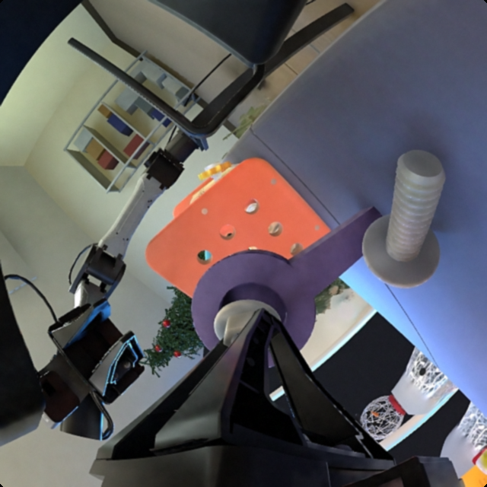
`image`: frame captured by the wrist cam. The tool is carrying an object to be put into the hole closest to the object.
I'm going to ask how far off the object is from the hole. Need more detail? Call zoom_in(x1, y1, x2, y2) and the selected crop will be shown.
zoom_in(170, 250, 310, 390)
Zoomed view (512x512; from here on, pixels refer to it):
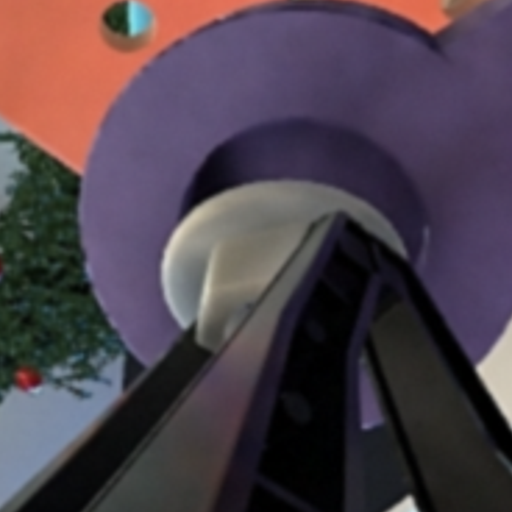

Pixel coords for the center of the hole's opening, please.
(301, 239)

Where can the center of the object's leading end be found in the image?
(285, 275)

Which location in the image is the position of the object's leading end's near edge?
(321, 181)

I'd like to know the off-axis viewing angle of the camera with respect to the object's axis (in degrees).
41.9

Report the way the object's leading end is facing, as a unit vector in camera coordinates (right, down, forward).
[0.03, -0.37, 0.93]

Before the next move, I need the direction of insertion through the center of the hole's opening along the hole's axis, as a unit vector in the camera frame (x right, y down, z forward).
[0.13, -0.04, 0.99]

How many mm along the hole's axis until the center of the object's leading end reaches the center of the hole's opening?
9.2 mm

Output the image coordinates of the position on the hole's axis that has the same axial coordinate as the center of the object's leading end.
(294, 262)

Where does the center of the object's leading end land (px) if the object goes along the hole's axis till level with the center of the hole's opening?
(293, 251)

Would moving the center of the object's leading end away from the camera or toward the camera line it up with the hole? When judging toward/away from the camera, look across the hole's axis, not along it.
toward

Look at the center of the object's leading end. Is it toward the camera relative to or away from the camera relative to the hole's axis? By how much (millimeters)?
2.2 mm away

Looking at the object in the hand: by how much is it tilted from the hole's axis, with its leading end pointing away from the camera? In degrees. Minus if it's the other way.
-17.6

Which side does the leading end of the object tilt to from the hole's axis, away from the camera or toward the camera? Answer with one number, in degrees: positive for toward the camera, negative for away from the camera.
+17.6

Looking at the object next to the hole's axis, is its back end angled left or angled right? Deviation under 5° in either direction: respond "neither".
right

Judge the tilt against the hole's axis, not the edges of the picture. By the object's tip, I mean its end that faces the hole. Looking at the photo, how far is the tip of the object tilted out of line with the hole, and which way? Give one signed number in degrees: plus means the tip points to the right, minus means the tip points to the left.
-10.3°
